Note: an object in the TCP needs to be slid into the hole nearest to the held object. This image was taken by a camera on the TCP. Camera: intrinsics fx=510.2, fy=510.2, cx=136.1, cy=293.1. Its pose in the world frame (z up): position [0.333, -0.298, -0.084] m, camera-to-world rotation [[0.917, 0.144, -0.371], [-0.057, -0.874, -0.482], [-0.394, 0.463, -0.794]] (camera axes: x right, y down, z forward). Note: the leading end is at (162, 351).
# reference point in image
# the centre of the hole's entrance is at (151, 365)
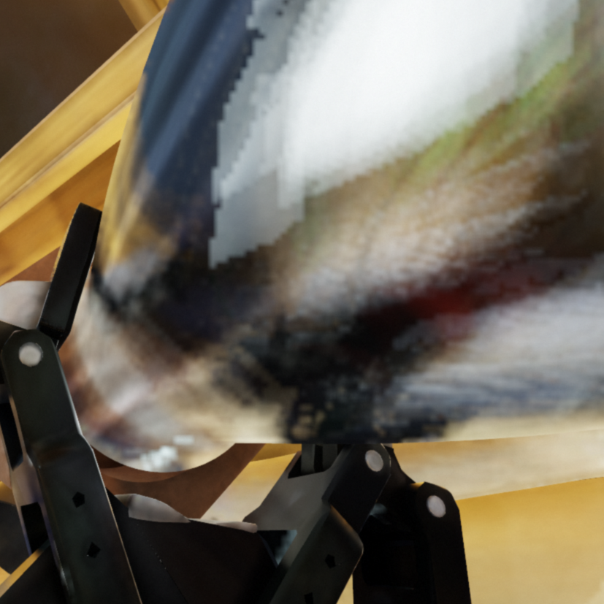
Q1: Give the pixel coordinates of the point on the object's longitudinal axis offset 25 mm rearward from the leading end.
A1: (191, 328)
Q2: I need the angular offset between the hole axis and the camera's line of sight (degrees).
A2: 26
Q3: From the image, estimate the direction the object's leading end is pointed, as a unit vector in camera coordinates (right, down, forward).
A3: [-0.29, 0.37, 0.88]
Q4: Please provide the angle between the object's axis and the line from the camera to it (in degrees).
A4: 25
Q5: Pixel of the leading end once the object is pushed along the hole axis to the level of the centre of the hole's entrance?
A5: (147, 354)
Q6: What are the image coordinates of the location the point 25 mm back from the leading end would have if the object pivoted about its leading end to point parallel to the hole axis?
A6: (202, 344)
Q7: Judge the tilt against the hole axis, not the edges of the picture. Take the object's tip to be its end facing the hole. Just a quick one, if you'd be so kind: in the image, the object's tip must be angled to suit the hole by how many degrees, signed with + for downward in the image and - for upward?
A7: -12°
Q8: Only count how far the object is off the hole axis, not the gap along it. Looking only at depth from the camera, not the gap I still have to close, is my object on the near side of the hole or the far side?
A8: It's on the near side.
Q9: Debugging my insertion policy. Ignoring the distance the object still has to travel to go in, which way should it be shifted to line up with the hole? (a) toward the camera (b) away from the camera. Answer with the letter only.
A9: b
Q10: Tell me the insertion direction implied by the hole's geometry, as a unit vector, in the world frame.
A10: [-0.68, -0.57, -0.46]
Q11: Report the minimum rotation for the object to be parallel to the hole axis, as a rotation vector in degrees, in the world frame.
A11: [6, 2, -11]
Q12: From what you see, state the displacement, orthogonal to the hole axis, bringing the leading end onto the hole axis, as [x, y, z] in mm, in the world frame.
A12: [1.9, -3.4, 1.5]
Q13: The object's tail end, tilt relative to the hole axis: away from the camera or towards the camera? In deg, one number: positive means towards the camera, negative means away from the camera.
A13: +5
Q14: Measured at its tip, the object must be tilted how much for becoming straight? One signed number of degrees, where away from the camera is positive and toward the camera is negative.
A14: -5°
